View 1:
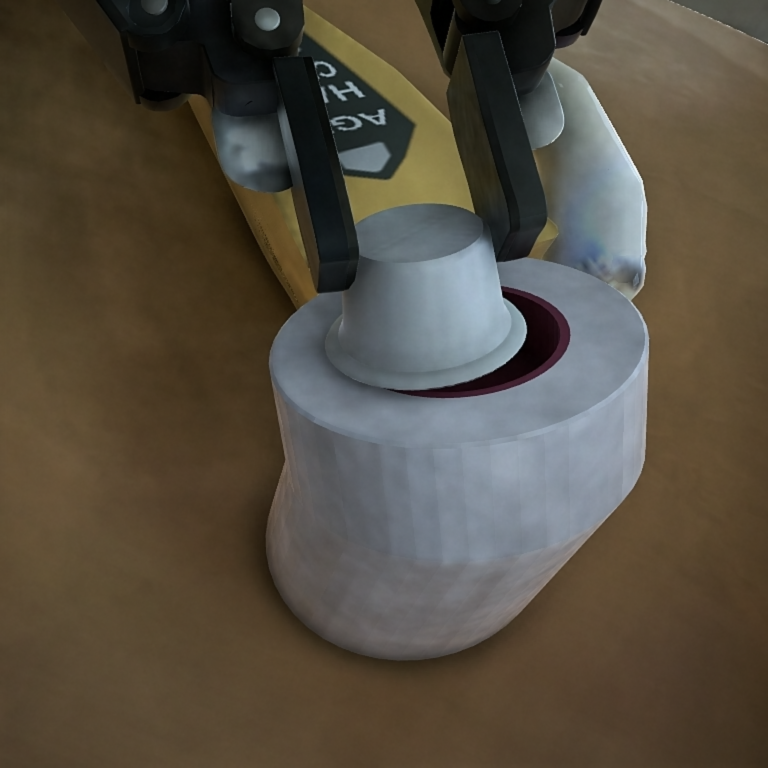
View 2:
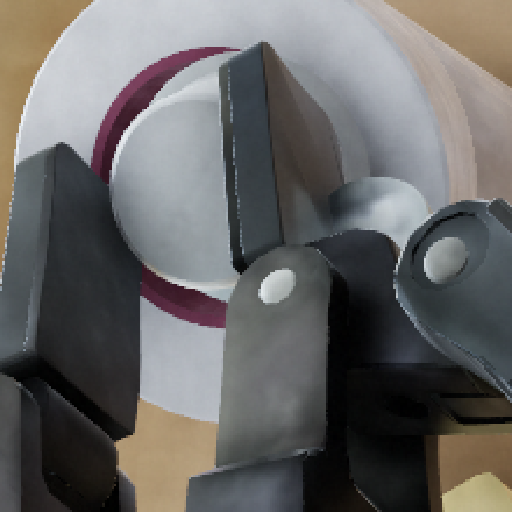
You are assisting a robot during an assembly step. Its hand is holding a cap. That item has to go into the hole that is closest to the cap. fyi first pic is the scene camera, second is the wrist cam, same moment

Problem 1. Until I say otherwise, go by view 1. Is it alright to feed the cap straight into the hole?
Not yet. Shift the cap 5.9 mm to the right and 0.6 mm away from the viewer. Then guide it straight in.
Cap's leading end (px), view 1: (425, 336)
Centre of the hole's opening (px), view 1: (455, 336)
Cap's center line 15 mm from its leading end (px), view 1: (418, 267)
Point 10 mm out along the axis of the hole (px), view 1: (452, 290)
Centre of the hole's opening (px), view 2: (215, 186)
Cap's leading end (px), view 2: (247, 176)
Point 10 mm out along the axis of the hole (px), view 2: (192, 192)
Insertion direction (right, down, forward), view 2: [0.39, 0.07, 0.92]
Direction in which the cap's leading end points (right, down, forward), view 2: [0.38, 0.08, 0.92]
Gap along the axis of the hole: 0.8 mm
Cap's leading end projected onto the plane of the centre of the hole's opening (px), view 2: (248, 176)
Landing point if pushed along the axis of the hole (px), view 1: (425, 340)
